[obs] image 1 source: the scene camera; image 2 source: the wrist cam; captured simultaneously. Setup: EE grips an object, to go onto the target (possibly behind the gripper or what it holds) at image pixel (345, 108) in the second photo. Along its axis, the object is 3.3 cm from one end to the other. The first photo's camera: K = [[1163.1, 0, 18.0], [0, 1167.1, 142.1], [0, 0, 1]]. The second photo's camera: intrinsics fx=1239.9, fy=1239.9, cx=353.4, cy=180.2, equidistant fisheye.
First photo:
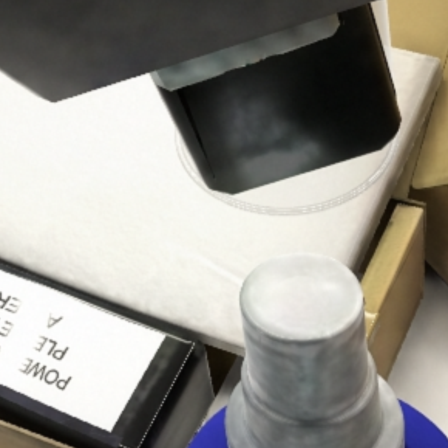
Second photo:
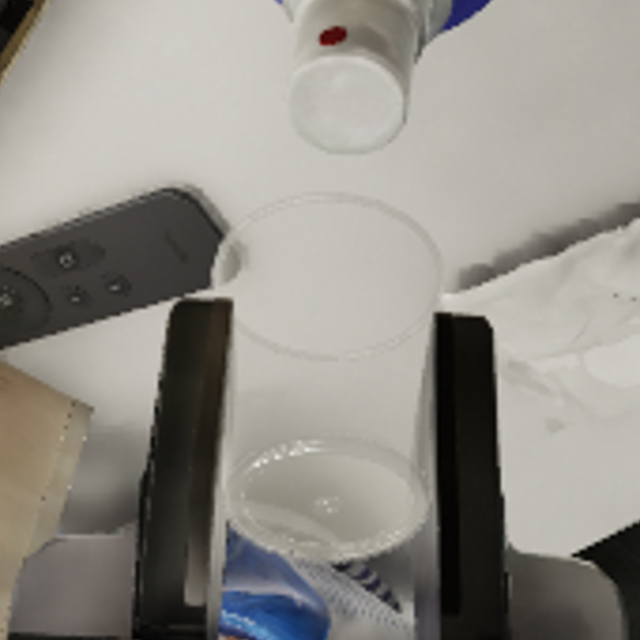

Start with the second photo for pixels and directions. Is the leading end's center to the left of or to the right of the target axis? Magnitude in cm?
0.16 cm right
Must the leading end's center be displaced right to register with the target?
no
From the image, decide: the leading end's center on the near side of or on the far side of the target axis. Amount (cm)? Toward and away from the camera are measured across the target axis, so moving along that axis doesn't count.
0.02 cm to the far side
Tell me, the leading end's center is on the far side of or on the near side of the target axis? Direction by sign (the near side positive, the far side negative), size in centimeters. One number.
-0.02
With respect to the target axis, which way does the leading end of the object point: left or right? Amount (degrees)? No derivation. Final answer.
6 degrees left
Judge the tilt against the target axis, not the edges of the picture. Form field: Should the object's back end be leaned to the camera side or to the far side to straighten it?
The back end should be leaned 2° to the far side.
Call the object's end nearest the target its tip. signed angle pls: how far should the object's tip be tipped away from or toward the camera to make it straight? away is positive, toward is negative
-2°
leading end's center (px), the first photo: (284, 131)
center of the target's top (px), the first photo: (299, 294)
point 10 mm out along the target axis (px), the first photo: (295, 247)
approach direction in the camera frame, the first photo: [0.21, 0.74, 0.63]
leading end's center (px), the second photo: (328, 279)
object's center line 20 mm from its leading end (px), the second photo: (327, 409)
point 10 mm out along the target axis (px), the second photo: (336, 154)
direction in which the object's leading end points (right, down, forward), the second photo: [-0.01, -0.64, 0.77]
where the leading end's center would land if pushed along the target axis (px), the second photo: (356, 111)
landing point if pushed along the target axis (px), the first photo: (299, 303)
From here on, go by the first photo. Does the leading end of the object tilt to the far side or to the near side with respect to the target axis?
far side
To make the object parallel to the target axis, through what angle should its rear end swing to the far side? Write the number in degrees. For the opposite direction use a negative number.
+6
